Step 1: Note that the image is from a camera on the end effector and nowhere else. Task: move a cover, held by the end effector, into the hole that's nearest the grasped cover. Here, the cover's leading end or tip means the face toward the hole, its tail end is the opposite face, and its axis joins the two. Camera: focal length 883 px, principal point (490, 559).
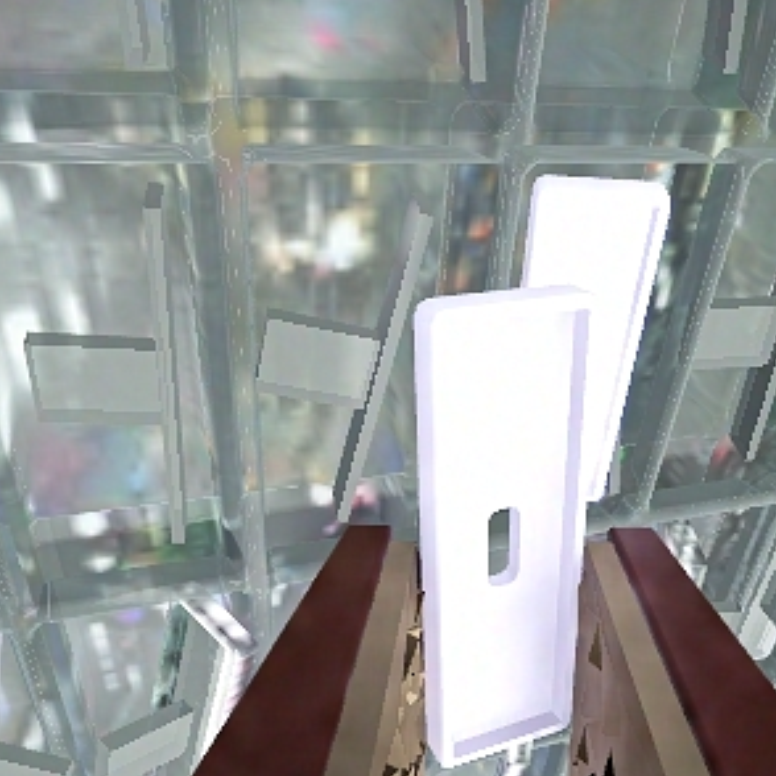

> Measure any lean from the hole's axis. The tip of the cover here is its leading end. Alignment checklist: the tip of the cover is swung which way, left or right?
left
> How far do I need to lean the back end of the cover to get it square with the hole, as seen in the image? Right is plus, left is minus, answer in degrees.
-10°
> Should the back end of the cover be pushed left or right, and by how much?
Left, 10°
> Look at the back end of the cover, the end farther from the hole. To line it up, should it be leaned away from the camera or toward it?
Away
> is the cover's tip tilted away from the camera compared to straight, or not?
yes
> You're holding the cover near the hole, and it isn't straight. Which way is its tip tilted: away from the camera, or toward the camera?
away
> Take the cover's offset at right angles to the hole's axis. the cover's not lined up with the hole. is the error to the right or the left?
to the right
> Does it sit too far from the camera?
No.
